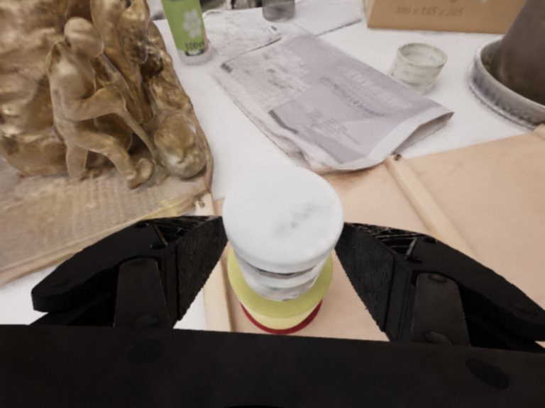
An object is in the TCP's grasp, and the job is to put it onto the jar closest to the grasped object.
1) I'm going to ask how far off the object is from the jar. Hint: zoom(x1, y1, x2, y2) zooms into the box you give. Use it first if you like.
zoom(180, 170, 380, 370)
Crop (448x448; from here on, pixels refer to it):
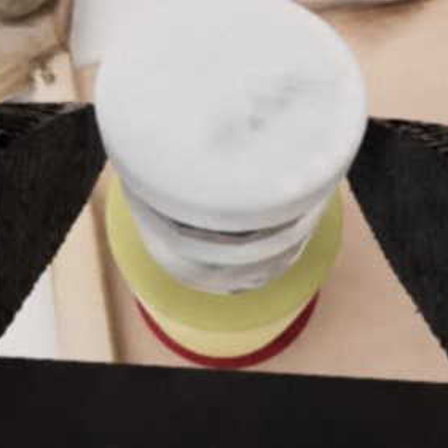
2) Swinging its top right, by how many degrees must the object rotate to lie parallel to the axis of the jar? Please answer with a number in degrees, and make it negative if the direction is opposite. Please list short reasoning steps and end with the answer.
Leading end at [229, 107]
10 mm back along its center line: [231, 82]
If it were straight, that would be at [230, 85]
The difference has a component of 0.8 px right
At about 4.63 px/mm, that's 0.8 / 4.63 = 0.2 mm
Its top leans asin(0.2 / 10) = 1° that way, so its leading end points left
Final answer: -1
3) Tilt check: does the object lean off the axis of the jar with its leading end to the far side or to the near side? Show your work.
Leading end at [229, 107]
10 mm back along its center line: [231, 82]
If it were straight, that would be at [230, 85]
The difference has a component of 3.8 px to the far side
At about 3.94 px/mm, that's 3.8 / 3.94 = 1.0 mm
Its top leans asin(1.0 / 10) = 6° that way, so its leading end points to the near side
Final answer: near side
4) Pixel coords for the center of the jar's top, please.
[228, 129]
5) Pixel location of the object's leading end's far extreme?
[234, 15]
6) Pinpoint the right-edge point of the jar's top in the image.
[337, 136]
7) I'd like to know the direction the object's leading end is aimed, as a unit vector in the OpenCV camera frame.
[-0.02, 0.61, 0.79]
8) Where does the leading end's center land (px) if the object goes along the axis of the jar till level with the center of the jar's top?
[228, 126]
